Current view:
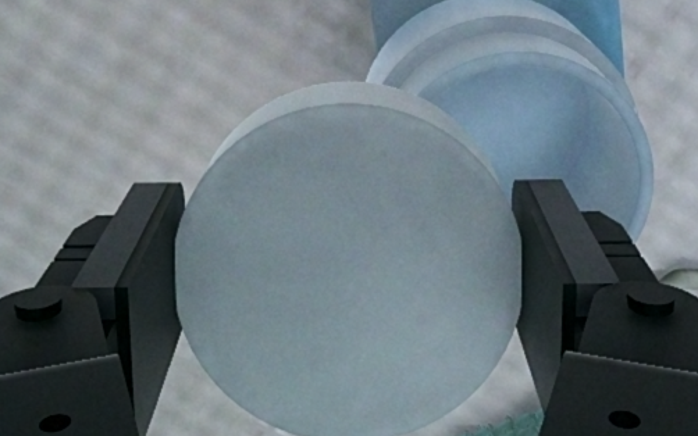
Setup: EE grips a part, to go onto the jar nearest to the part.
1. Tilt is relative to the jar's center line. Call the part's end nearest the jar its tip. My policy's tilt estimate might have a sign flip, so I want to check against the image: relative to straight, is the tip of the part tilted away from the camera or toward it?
The tip is tilted away from the camera.
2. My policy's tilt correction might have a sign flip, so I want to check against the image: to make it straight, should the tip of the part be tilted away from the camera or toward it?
The tip should be tilted toward the camera.
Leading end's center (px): [350, 235]
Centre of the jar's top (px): [517, 185]
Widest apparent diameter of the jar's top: 276 px
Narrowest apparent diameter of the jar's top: 256 px
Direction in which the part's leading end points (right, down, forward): [0.02, -0.11, 0.99]
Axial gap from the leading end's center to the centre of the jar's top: 5.5 mm
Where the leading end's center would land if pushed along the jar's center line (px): [349, 221]
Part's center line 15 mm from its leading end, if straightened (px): [350, 277]
